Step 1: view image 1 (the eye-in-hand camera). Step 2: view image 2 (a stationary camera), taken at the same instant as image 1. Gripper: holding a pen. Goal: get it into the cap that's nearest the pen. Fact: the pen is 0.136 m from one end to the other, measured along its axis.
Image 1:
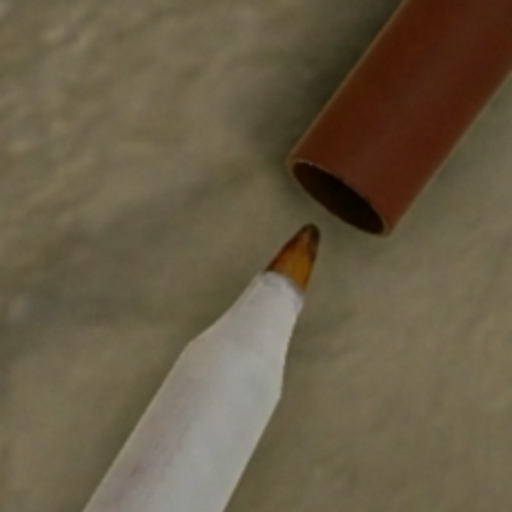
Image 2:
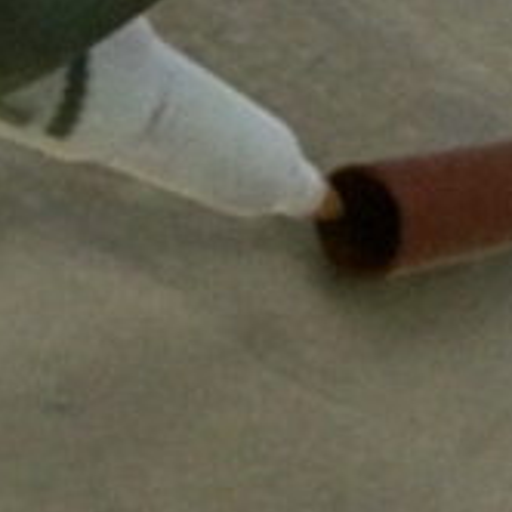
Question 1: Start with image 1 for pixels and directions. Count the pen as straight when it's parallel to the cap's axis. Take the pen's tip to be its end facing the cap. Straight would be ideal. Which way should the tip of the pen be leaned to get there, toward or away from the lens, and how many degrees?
Toward the lens, 24°

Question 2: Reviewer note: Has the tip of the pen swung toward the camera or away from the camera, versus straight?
The tip has swung 24° away from the camera.

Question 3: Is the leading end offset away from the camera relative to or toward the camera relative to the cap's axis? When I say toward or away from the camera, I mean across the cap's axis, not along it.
toward

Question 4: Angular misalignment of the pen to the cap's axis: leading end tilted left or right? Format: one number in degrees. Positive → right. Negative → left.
-6

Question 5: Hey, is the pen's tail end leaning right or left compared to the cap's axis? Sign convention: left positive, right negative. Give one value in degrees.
-6

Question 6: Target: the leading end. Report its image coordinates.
x=313, y=227

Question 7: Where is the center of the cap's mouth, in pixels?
x=338, y=198

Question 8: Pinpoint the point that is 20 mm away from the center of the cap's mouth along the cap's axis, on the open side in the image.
x=192, y=393

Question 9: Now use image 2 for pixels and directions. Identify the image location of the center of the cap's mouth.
x=359, y=223

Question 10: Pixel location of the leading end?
x=336, y=210

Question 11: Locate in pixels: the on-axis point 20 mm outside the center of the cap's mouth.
x=195, y=256

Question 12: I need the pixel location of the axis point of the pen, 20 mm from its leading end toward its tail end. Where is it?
x=224, y=151

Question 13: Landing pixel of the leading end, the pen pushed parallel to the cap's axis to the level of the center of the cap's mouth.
x=363, y=205

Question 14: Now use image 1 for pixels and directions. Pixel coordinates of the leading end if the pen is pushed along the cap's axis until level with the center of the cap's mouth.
x=340, y=192

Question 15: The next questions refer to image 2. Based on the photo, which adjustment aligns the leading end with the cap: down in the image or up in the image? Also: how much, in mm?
1.5 mm down

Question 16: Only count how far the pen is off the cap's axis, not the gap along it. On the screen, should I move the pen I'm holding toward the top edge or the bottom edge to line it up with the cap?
bottom
